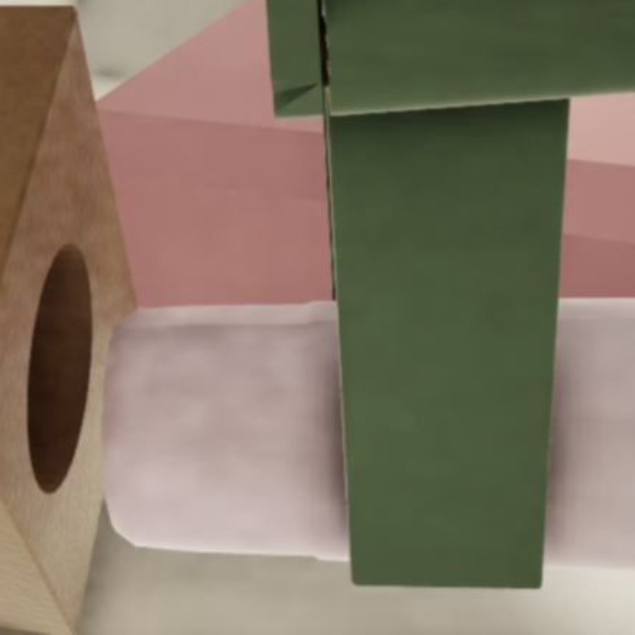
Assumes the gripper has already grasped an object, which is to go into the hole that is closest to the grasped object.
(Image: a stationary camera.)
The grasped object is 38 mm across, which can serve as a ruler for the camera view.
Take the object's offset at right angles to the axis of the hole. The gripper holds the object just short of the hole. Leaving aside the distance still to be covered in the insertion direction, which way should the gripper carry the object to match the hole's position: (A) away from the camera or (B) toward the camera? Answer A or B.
B
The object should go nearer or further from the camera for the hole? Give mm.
Nearer, 3.7 mm.
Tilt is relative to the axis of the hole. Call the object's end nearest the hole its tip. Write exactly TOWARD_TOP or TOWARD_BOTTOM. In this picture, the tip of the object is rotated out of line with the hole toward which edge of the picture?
TOWARD_BOTTOM
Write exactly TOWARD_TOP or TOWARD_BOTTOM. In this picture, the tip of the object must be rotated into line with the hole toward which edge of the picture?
TOWARD_TOP
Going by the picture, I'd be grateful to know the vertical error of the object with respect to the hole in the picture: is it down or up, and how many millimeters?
Down, 8.2 mm
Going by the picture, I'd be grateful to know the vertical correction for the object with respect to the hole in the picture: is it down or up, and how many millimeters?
Up, 8.2 mm
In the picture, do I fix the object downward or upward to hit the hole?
Fix it upward in the picture.
